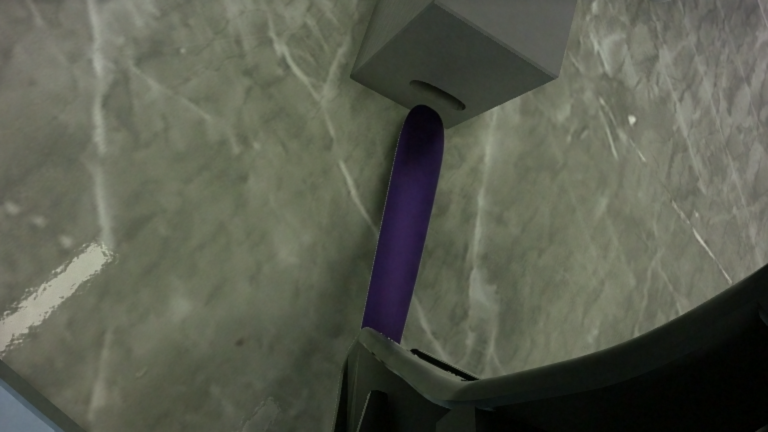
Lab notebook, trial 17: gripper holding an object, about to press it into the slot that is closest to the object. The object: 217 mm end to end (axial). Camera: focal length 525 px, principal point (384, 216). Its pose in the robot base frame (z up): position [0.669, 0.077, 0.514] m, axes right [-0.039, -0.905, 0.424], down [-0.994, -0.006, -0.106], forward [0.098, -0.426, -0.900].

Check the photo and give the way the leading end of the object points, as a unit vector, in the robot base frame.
[0.90, -0.37, -0.22]

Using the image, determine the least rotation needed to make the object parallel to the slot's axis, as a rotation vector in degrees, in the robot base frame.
[-5, -12, 1]

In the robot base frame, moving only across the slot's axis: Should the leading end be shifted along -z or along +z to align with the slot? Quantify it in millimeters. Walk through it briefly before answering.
Move right ≈ 1.7 mm, along [-0.33, -0.86, 0.40]
Move farther from the camera ≈ -2.6 mm, along [-0.14, -0.37, -0.92]
z: 1.7 × 0.4 + -2.6 × -0.92 = 3.1 mm
Answer: 3.1 mm +z

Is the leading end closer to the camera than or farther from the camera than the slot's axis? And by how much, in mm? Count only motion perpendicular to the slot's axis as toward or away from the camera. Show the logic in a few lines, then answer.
Leading end at (428, 108), slot at (437, 95)
Gap along the axis ≈ 4.6 mm
Pushed straight in, it lands at (432, 97)
Its miss has a component of 3.5 px farther from the camera
Scale that way ≈ 1.37 px/mm
Offset = 3.5 / 1.37 = 2.6 mm
Answer: 2.6 mm farther

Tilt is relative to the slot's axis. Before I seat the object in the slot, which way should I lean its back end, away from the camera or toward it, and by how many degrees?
Away from the camera, by 12 degrees.

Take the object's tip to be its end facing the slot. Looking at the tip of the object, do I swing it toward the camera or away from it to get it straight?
Toward

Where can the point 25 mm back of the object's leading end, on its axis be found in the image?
(416, 167)

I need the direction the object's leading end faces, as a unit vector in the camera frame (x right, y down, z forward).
[0.21, -0.87, 0.45]

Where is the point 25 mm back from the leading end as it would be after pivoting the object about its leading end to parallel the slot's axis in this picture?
(409, 173)

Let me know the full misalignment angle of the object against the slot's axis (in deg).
13
